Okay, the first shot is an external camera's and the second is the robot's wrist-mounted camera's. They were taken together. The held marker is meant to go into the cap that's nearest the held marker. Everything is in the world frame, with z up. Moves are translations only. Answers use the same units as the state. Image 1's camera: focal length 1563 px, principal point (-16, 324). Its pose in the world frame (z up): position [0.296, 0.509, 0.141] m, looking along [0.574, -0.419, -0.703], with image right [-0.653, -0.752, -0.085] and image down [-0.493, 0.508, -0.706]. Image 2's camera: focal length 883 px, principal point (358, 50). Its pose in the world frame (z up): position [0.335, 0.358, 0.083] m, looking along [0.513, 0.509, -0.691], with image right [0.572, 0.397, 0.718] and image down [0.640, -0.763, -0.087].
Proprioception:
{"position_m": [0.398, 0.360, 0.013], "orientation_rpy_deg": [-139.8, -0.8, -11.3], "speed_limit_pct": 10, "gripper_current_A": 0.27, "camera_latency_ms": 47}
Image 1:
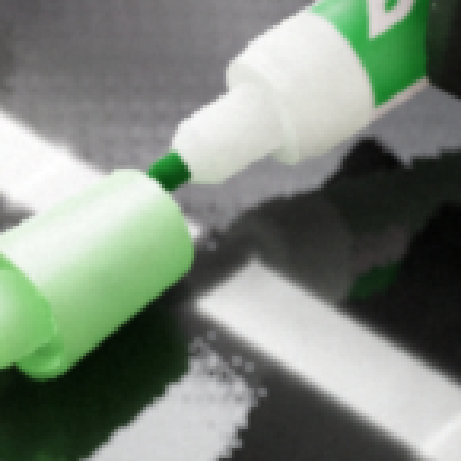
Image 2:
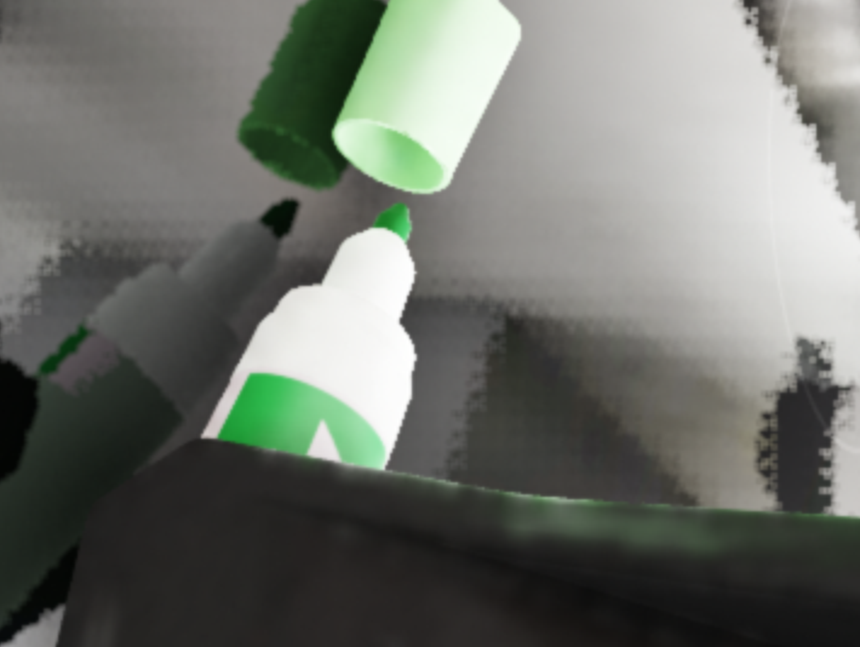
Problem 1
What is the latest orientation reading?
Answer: [-139.8, -0.8, -11.3]
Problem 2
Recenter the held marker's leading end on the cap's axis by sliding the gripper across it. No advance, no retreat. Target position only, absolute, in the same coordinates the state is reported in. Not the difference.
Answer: [0.393, 0.360, 0.013]
